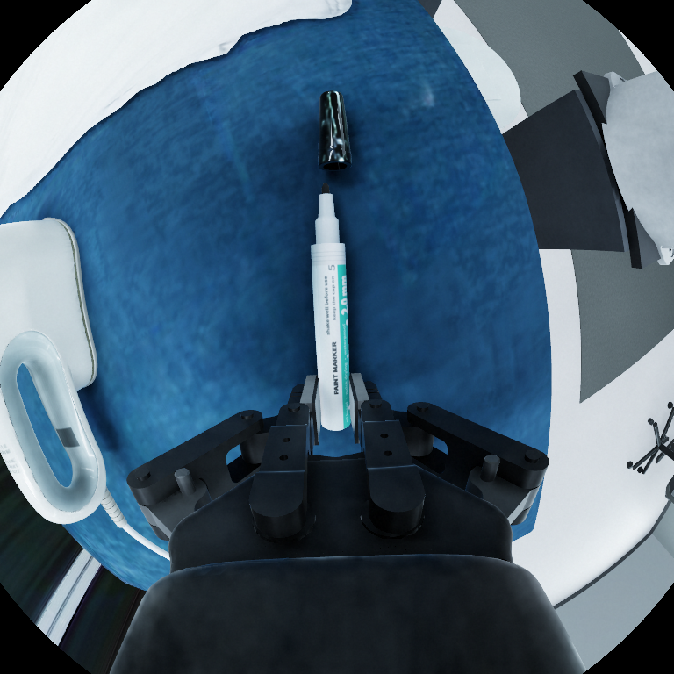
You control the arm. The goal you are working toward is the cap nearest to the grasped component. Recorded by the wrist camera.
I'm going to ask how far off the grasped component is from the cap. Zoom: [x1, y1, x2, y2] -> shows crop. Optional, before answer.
[270, 130, 370, 230]
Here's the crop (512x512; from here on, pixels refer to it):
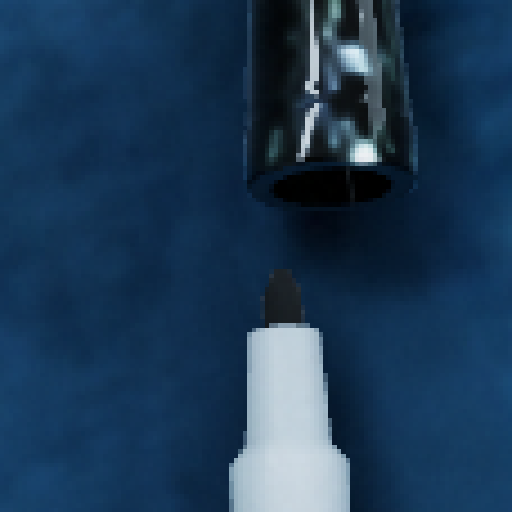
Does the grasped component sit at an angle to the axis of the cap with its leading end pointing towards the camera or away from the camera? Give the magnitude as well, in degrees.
Away, 1.2°
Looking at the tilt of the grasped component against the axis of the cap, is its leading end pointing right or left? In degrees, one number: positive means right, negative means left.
0.4
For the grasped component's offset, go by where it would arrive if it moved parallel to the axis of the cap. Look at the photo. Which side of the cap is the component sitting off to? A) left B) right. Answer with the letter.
A
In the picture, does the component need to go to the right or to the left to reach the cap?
It needs to go to the right.
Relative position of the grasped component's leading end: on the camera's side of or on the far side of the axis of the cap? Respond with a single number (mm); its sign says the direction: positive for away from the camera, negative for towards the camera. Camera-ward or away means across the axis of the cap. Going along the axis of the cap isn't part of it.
1.7
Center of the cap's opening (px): (331, 187)
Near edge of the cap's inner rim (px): (331, 167)
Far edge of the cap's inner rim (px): (331, 205)
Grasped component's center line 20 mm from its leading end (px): (289, 468)
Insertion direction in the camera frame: [-0.05, -0.97, -0.25]
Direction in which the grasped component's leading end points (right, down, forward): [-0.04, -0.97, -0.23]
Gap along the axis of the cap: 8.0 mm
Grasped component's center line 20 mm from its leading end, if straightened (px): (291, 469)
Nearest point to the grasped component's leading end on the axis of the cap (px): (335, 263)
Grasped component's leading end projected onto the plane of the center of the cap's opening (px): (277, 195)
